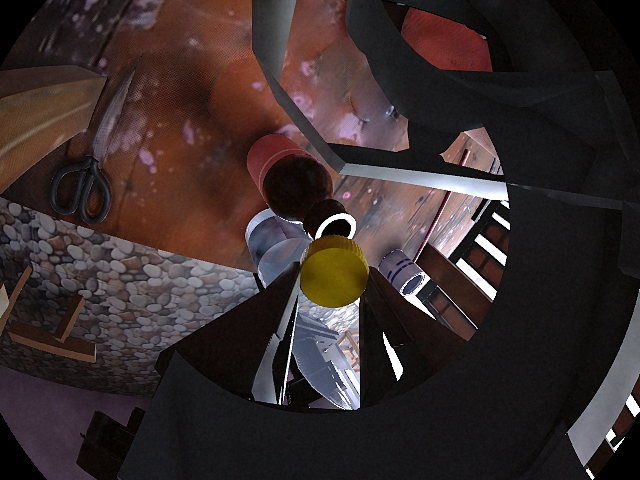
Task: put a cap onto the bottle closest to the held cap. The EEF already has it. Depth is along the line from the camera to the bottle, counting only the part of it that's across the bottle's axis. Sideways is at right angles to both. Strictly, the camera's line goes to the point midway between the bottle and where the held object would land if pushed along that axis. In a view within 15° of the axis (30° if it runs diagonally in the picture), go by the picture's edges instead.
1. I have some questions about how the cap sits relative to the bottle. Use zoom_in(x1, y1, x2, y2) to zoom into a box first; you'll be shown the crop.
zoom_in(240, 200, 380, 340)
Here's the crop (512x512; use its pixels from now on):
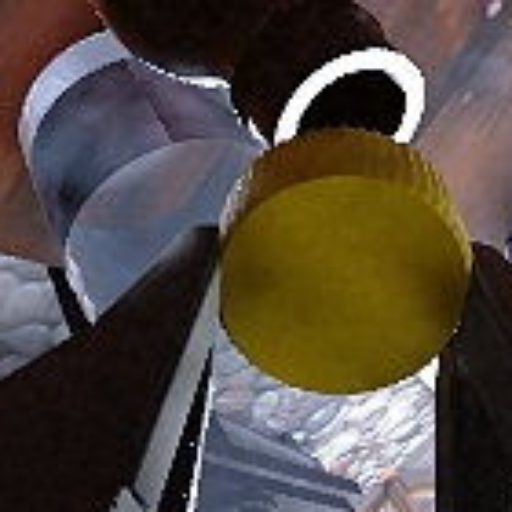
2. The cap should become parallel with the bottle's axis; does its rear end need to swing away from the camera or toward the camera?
away
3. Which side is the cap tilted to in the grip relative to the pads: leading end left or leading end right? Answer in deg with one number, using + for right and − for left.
0
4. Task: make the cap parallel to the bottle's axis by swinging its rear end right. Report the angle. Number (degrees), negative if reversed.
+11
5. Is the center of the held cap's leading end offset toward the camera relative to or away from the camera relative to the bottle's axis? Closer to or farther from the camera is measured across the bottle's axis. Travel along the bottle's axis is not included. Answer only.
toward
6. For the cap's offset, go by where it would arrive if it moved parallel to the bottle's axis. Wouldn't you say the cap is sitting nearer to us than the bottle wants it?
Yes
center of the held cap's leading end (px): (340, 240)
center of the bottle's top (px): (352, 122)
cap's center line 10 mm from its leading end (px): (342, 276)
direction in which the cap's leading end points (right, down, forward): [0.02, -0.34, 0.94]
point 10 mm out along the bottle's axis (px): (385, 162)
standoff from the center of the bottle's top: 21.0 mm
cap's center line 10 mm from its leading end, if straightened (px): (377, 293)
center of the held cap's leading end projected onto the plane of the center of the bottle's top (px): (272, 146)
